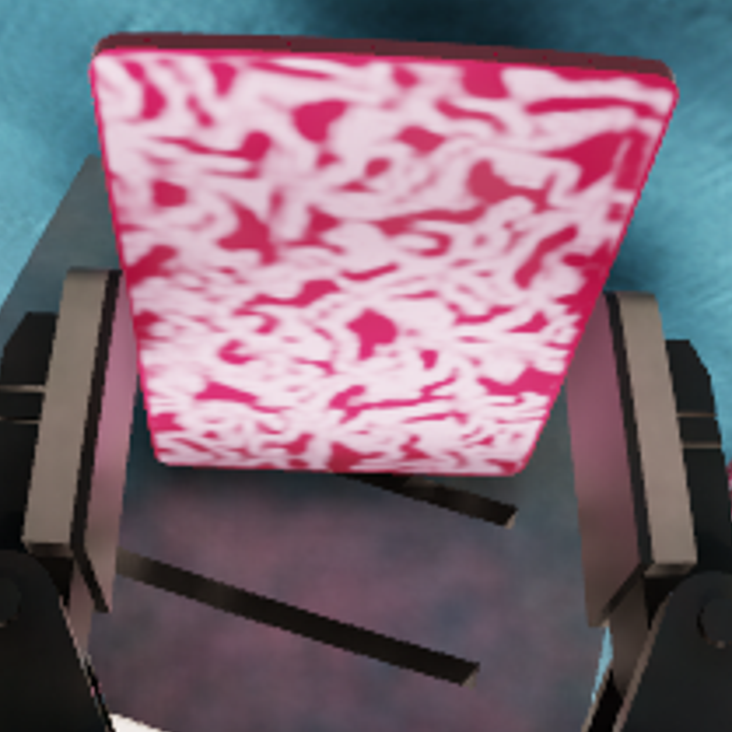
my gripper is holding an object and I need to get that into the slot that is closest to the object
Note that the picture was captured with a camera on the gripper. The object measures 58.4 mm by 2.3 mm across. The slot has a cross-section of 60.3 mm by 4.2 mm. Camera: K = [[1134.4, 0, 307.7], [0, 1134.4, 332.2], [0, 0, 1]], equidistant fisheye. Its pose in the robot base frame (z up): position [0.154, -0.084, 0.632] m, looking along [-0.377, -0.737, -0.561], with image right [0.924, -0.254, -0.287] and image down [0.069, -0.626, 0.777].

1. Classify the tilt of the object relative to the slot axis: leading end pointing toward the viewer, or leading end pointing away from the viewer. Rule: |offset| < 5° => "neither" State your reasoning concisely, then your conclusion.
Leading end at (340, 465)
50 mm back along its center line: (363, 282)
If it were straight, that would be at (395, 278)
The difference has a component of 11.9 px toward the viewer
At about 6.48 px/mm, that's 11.9 / 6.48 = 1.8 mm
Its back end leans asin(1.8 / 50) = 2° that way, so its leading end points away from the viewer
So: neither

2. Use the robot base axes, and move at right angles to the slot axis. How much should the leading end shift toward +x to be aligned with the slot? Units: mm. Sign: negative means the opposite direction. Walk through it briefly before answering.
Move to the right ≈ -0.1 mm, along [0.93, -0.38, -0.02]
Move away from the viewer ≈ 2.8 mm, along [-0.02, 0.01, -1.00]
x: -0.1 × 0.93 + 2.8 × -0.02 = -0.1 mm
So: -0.1

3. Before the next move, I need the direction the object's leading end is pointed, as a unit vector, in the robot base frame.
[-0.31, -0.95, -0.04]

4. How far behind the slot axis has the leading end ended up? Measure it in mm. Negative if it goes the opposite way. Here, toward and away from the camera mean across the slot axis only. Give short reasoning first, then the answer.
Leading end at (340, 465), slot at (340, 463)
Gap along the axis ≈ 4.6 mm
Pushed straight in, it lands at (336, 478)
Its miss has a component of 14.9 px toward the viewer
Scale that way ≈ 5.4 px/mm
Offset = 14.9 / 5.4 = 2.8 mm
So: -2.8

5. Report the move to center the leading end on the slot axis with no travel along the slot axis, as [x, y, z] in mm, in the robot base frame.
[-0.1, 0.0, -2.8]

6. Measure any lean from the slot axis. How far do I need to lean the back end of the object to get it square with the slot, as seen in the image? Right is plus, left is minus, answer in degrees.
4°

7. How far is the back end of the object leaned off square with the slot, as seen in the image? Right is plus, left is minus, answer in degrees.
-4°

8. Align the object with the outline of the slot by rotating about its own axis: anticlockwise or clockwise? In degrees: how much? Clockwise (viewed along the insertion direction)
16° clockwise

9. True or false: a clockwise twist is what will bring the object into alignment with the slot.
True
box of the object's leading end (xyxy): [160, 451, 517, 476]
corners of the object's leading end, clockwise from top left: (161, 451), (516, 463), (517, 476), (160, 464)
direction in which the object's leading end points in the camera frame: [-0.03, 0.54, 0.84]
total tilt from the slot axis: 5°
